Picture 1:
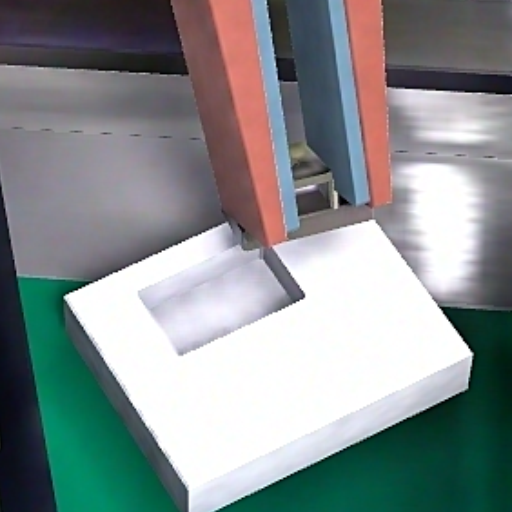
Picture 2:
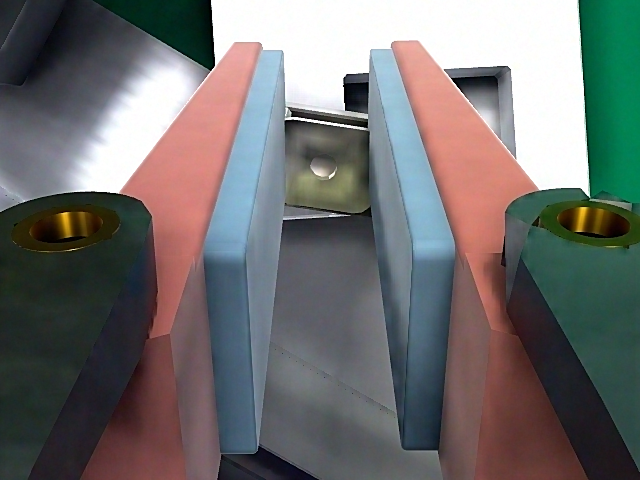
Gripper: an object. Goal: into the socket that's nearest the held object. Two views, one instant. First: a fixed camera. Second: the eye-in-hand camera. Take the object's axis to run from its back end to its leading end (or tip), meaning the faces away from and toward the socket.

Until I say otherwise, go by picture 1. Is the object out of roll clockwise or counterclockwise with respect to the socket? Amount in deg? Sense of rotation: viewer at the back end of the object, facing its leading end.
clockwise, 11.8°

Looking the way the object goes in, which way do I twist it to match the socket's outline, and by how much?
Counterclockwise, 11.8°

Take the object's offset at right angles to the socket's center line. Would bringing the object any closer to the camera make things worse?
No

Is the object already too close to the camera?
No
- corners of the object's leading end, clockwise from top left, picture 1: (220, 209), (348, 177), (375, 219), (244, 252)
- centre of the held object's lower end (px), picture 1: (297, 214)
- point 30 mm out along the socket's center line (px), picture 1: (223, 203)
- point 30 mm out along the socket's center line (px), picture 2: (475, 86)

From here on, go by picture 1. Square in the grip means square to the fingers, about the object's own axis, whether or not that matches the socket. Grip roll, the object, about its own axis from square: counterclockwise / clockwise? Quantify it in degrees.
clockwise, 9.0°
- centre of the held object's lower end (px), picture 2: (316, 155)
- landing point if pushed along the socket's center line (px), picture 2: (314, 159)
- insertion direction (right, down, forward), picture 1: [0.04, 0.57, 0.82]
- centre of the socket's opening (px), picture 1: (221, 294)

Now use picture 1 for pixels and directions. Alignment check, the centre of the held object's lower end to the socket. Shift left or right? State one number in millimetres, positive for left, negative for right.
+14.1

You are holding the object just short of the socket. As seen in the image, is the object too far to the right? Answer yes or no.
Yes
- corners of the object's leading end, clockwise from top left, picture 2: (238, 94), (407, 120), (390, 213), (227, 189)

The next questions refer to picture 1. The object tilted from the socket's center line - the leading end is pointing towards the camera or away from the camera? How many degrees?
towards, 18.2°
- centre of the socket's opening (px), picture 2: (430, 121)
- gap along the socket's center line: 6.7 mm
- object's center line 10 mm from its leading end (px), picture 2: (315, 170)
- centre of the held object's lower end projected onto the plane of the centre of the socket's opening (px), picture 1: (296, 234)

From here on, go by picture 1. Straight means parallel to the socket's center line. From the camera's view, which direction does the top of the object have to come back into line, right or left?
Right

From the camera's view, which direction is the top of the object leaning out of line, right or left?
Left
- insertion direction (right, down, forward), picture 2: [-0.05, 0.00, 1.00]
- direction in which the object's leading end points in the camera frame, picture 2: [0.01, -0.33, 0.95]
